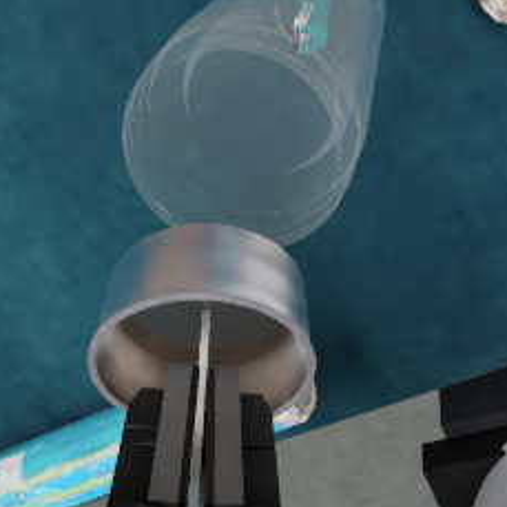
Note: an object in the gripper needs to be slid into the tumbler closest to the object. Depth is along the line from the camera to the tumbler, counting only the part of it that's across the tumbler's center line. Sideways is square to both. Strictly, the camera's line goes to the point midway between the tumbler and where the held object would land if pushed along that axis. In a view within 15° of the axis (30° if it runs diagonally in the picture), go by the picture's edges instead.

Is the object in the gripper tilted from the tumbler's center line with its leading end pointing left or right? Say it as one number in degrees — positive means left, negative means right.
16
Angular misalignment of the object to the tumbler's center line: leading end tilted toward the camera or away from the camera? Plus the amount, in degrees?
Toward, 11°
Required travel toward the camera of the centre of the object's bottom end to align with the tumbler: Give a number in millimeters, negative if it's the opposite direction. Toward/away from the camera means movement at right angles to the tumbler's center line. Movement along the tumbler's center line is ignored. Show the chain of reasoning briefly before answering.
Leading end at (207, 292), tumbler at (233, 150)
Gap along the axis ≈ 23.8 mm
Pushed straight in, it lands at (229, 244)
Its miss has a component of 85.5 px away from the camera
Scale that way ≈ 3.29 px/mm
Offset = 85.5 / 3.29 = 26.0 mm
Answer: 26.0
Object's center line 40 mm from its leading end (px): (197, 447)
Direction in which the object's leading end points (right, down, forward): [-0.02, -0.60, 0.80]
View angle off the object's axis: 50°
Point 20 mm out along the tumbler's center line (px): (215, 183)
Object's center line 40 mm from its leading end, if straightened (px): (156, 406)
